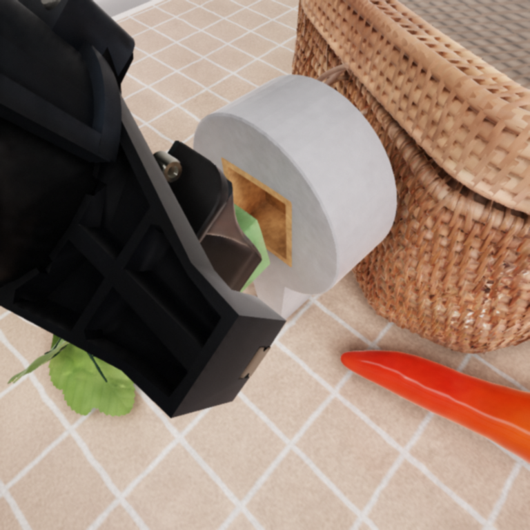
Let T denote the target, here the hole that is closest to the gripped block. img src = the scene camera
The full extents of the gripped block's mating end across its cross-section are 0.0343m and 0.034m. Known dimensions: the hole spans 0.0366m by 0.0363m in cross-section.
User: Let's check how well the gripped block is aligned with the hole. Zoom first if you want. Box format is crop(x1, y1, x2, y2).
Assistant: crop(140, 130, 330, 320)
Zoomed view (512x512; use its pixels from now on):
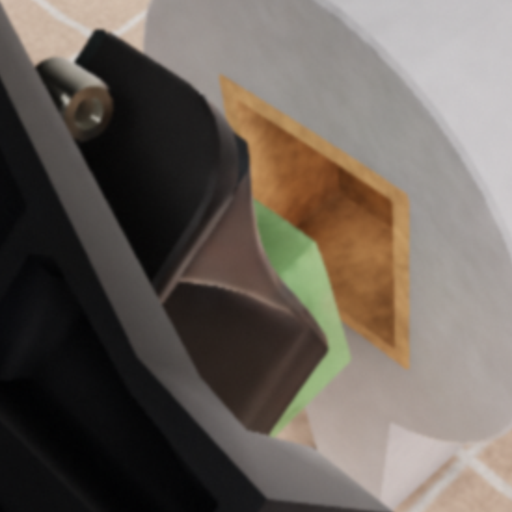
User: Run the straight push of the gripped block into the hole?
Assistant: Not yet. Swing the gripped block's tail end 7° toward the top of the picture and 7° nearer to the camera, pivoting on its leading end. Move the gripped block 2 mm toward the bottom of the picture and 1 mm further from the camera. Then push it straight in.
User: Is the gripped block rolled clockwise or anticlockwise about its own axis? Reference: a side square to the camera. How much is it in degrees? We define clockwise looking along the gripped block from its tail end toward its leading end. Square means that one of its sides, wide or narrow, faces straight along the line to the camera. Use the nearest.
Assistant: Anticlockwise, 36°
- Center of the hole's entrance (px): [317, 228]
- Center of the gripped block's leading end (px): [266, 252]
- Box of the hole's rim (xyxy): [233, 95, 396, 350]
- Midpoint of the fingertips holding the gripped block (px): [222, 324]
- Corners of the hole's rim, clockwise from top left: [233, 95], [391, 199], [396, 350], [260, 249]
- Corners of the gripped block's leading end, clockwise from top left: [168, 138], [318, 240], [356, 357], [227, 261]
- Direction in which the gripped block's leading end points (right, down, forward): [0.68, -0.69, 0.25]
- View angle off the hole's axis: 64°
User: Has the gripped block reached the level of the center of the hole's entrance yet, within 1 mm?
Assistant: No
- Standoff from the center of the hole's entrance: 11 mm
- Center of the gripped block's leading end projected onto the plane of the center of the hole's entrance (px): [314, 217]
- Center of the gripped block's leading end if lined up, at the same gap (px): [270, 262]
